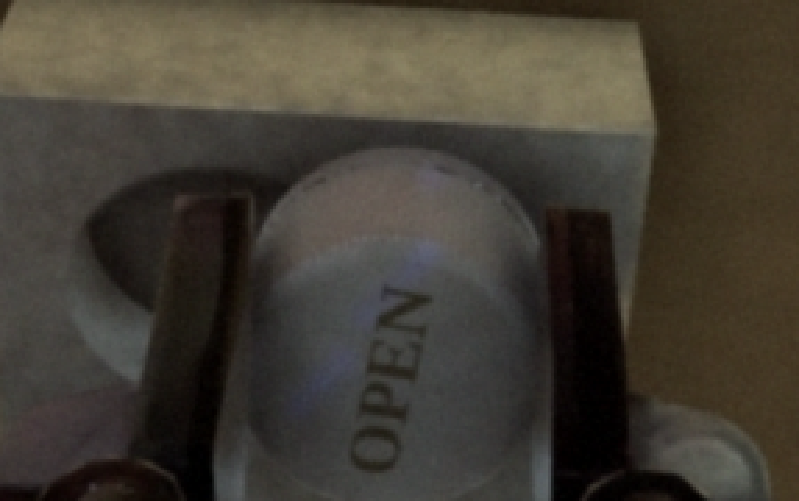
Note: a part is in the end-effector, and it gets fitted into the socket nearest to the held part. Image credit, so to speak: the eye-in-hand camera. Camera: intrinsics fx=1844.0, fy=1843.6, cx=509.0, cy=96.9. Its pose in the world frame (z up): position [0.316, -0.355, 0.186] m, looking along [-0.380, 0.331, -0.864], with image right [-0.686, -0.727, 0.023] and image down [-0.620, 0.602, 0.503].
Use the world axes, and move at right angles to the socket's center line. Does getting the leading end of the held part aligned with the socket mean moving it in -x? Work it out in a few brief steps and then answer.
Move right ≈ -19.3 mm, along [-0.79, -0.61, 0.00]
Move away from the camera ≈ 5.9 mm, along [-0.61, 0.79, 0.00]
x: -19.3 × -0.79 + 5.9 × -0.61 = 11.6 mm
So: no

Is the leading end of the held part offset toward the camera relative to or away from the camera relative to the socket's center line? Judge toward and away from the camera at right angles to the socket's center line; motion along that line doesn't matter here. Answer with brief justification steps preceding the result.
Leading end at (398, 281), socket at (214, 290)
Gap along the axis ≈ 2.9 mm
Pushed straight in, it lands at (399, 266)
Its miss has a component of 44.3 px toward the camera
Scale that way ≈ 7.55 px/mm
Offset = 44.3 / 7.55 = 5.9 mm
So: toward

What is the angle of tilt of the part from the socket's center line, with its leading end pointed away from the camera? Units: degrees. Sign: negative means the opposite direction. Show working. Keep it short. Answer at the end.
If it were straight, the part would be seen about 36° from end-on
It's seen about 26° from end-on
Its tail end leans 36 - 26 = 10° toward the camera, so its leading end points away from the camera
So: 10

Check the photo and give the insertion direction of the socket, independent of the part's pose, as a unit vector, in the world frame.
[0.00, 0.00, -1.00]

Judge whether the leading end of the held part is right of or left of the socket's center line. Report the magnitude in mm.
19.3 mm right

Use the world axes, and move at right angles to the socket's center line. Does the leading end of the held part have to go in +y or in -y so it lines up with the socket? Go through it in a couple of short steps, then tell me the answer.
Move right ≈ -19.3 mm, along [-0.79, -0.61, 0.00]
Move away from the camera ≈ 5.9 mm, along [-0.61, 0.79, 0.00]
y: -19.3 × -0.61 + 5.9 × 0.79 = 16.4 mm
So: +y

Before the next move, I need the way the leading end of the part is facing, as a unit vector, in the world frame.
[-0.13, 0.12, -0.99]

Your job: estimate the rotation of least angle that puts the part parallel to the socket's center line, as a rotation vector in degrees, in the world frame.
[-7, -7, 0]

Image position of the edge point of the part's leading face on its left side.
(251, 263)

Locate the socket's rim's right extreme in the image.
(362, 306)

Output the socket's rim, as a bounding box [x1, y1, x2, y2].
[66, 166, 362, 405]

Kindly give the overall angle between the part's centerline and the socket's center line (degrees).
10
